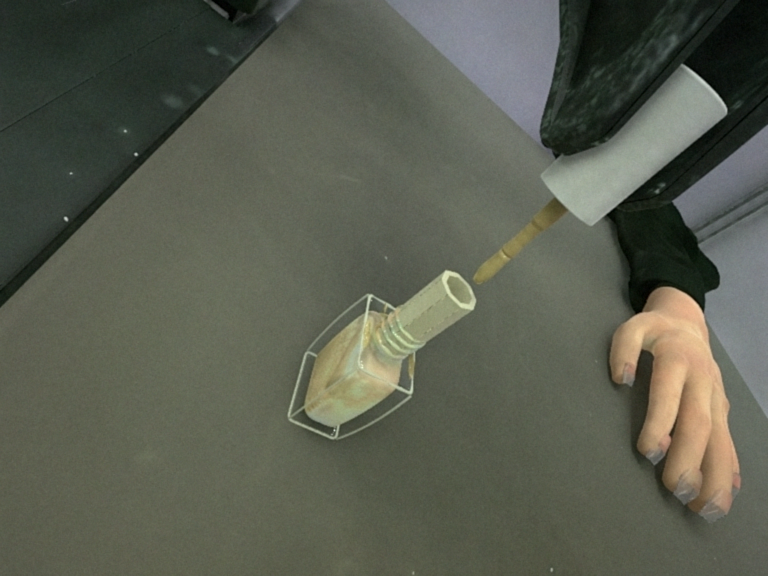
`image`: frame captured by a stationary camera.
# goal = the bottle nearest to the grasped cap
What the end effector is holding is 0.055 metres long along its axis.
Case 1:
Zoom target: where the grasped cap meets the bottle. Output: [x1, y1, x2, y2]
[420, 200, 580, 360]
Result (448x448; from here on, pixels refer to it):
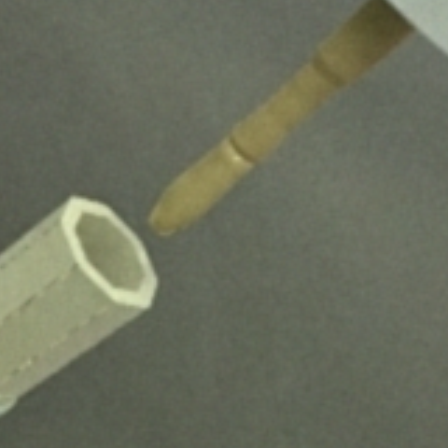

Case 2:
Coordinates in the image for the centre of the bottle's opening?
(110, 251)

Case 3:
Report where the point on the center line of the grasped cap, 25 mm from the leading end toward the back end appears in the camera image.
(386, 19)

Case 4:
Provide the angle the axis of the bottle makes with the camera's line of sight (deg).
62 degrees

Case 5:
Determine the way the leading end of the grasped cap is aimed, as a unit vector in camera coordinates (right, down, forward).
[-0.58, 0.62, 0.53]

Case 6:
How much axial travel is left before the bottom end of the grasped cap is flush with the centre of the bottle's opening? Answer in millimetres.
2.0 mm

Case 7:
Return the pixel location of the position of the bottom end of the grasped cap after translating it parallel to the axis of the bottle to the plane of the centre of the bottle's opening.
(140, 238)

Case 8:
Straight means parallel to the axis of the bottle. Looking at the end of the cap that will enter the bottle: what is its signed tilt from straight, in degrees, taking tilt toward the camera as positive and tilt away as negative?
4°

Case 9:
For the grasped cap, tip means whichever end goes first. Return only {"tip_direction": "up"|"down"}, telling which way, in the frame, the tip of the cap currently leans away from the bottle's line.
{"tip_direction": "down"}

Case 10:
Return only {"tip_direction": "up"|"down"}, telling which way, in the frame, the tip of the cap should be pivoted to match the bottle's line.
{"tip_direction": "up"}

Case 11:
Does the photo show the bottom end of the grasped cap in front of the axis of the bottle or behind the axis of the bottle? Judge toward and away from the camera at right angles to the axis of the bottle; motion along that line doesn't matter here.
behind

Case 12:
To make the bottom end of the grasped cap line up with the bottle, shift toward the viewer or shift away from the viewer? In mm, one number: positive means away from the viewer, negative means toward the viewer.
-5.9
